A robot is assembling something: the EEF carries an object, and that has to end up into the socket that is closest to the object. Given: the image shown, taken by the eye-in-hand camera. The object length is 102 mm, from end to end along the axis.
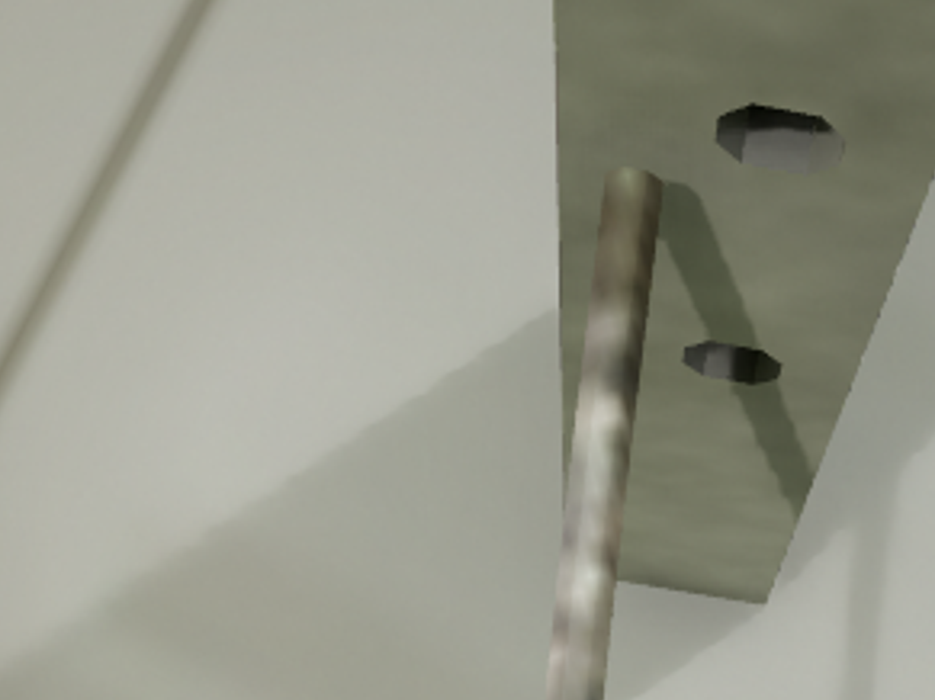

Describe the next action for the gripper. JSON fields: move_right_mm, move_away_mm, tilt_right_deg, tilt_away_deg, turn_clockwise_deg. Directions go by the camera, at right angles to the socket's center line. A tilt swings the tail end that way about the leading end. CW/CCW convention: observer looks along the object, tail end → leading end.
{"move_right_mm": 8.3, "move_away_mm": -1.6, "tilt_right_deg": -6, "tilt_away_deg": 0, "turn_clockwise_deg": 0}
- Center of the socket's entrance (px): (780, 140)
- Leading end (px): (633, 181)
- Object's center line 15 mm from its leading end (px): (621, 433)
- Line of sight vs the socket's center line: 62°
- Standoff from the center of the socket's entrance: 3.0 mm
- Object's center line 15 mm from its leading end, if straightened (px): (596, 431)
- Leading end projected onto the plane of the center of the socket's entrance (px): (641, 129)
